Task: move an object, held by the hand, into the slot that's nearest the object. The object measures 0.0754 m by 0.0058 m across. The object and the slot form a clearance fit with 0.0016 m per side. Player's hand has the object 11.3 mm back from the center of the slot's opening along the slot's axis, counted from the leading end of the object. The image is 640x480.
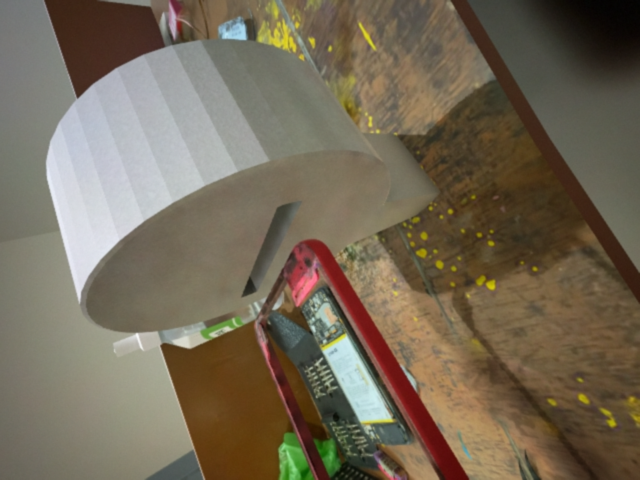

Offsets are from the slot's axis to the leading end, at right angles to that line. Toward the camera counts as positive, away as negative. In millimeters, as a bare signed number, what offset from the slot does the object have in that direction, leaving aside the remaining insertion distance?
-3.2
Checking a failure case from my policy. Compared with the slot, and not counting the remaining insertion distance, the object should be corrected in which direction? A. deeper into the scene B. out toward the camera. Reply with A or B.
B
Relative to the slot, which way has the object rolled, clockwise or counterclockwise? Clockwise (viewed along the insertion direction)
Clockwise
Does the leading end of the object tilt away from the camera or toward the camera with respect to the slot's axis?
Away
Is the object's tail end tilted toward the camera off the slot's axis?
Yes
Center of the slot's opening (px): (264, 260)
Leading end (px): (276, 286)
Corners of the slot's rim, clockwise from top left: (277, 205), (303, 199), (257, 291), (240, 298)
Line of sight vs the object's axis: 69 deg
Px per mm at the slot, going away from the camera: 0.8
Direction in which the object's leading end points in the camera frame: [-0.47, -0.77, 0.43]
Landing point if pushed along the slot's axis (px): (265, 263)
